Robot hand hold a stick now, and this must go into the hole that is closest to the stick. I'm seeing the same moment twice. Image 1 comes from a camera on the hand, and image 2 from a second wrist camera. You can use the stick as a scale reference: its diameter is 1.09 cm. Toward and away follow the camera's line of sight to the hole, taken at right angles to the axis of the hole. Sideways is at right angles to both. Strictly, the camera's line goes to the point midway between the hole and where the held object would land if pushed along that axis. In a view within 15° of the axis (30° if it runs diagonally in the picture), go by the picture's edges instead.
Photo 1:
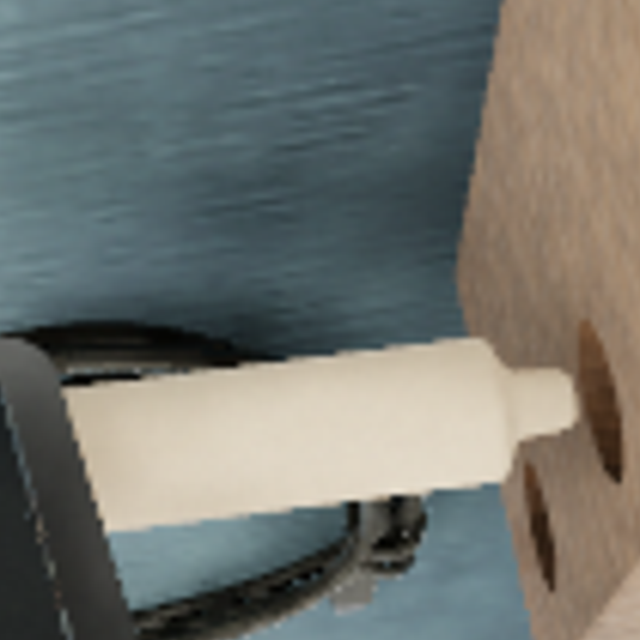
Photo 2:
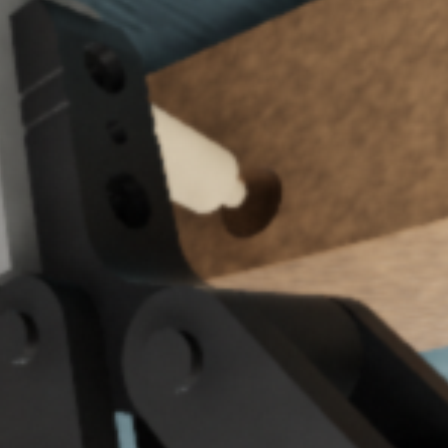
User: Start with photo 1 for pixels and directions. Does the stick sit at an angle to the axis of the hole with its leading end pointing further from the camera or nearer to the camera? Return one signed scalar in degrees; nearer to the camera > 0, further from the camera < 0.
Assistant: -1
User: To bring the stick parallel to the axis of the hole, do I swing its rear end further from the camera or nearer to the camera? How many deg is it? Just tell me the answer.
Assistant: further, 1°
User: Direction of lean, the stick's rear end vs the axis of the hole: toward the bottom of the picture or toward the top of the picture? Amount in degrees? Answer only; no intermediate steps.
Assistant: up, 1°
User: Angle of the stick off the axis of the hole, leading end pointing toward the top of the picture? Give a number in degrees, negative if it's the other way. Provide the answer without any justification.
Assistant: -1
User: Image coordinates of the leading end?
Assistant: (572, 397)
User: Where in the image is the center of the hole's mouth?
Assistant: (599, 398)
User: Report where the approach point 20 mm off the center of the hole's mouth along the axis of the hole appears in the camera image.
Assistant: (349, 433)
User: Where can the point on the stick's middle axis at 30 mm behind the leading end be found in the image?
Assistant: (199, 444)
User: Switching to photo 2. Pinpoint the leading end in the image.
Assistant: (237, 195)
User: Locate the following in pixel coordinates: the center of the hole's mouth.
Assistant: (251, 201)
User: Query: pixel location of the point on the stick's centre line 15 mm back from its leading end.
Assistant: (175, 161)
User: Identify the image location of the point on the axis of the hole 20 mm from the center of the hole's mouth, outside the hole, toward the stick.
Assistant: (167, 156)
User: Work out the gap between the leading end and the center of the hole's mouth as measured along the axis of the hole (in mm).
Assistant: 1.8 mm
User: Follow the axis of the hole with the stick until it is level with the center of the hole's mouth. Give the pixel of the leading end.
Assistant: (244, 199)
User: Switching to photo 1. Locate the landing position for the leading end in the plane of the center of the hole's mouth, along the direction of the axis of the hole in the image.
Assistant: (594, 394)
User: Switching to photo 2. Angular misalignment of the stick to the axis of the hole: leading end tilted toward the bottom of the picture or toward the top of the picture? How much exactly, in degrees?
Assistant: down, 1°
